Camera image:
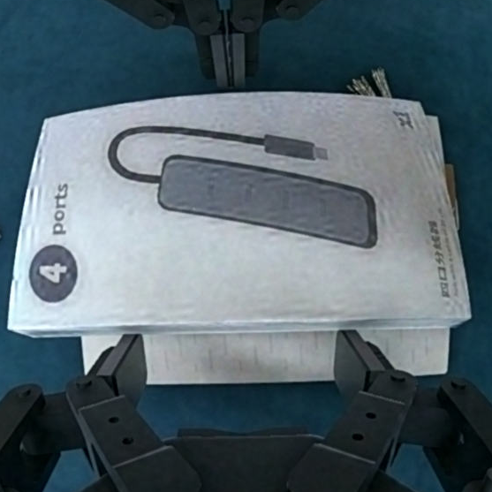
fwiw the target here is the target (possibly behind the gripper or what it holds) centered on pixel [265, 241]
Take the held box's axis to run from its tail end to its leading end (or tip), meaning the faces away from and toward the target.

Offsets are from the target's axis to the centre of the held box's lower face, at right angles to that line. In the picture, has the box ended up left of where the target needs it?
Yes
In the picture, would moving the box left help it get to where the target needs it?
No
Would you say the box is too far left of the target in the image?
Yes
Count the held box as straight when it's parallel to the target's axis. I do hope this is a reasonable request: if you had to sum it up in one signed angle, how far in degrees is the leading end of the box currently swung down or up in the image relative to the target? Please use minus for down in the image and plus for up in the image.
-18°
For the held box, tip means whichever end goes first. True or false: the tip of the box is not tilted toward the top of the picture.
True
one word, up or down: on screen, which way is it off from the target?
up
